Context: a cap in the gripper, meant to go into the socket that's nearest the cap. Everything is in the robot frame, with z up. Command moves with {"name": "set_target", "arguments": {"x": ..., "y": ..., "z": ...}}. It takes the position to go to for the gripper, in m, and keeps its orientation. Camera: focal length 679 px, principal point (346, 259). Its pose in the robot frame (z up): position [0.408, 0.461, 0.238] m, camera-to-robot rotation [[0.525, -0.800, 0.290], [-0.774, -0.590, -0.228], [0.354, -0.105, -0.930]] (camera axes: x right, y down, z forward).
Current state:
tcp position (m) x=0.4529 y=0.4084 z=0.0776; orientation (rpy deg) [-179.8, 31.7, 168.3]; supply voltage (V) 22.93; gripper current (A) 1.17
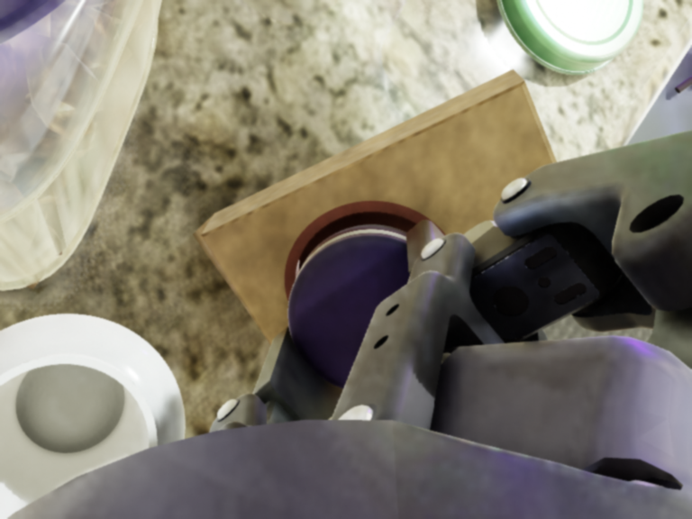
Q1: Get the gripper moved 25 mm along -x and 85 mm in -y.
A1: {"name": "set_target", "arguments": {"x": 0.4279, "y": 0.3234, "z": 0.0776}}
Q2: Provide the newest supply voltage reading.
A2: 22.93 V
